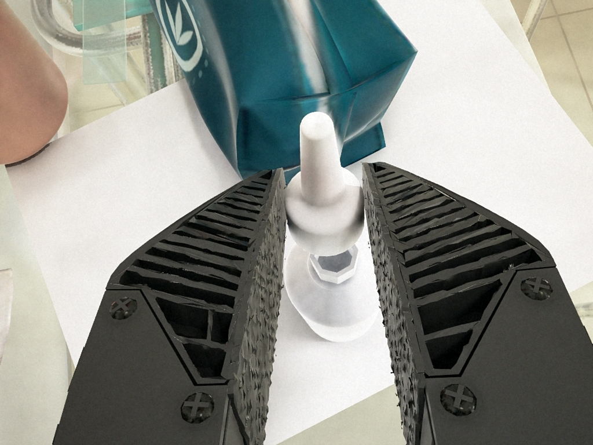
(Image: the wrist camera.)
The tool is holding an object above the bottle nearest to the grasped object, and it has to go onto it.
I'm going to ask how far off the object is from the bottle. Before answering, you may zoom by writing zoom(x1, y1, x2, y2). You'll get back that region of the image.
zoom(220, 90, 470, 340)
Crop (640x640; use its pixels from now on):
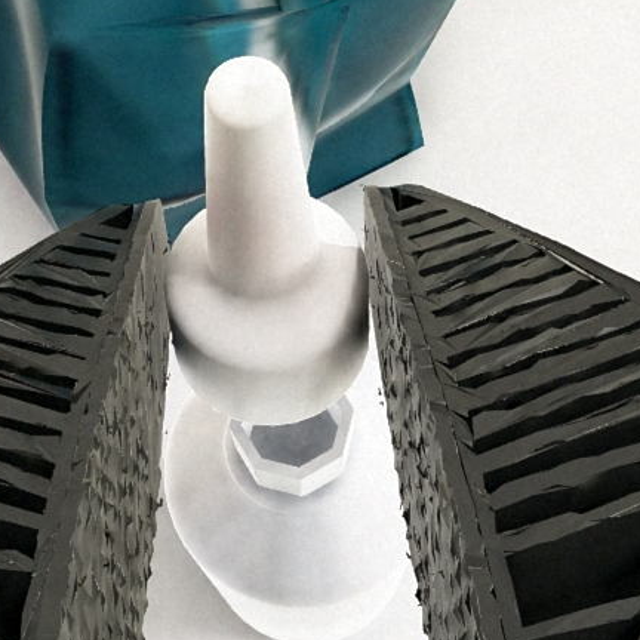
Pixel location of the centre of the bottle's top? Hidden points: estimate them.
(292, 418)
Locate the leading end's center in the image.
(271, 339)
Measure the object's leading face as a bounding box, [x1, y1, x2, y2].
[175, 255, 368, 429]
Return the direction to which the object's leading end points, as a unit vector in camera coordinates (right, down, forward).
[0.09, 0.43, 0.90]
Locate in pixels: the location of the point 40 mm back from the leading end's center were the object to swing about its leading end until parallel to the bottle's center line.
(248, 181)
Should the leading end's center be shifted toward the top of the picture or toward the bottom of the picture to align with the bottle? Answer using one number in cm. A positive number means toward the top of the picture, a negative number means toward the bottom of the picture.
-0.22
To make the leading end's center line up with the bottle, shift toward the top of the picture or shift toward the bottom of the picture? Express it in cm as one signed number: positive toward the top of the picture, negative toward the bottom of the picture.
-0.22
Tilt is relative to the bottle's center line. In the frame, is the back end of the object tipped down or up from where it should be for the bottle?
up
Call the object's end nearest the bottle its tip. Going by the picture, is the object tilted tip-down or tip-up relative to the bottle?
tip-down
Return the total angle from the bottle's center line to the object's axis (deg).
9.3 degrees
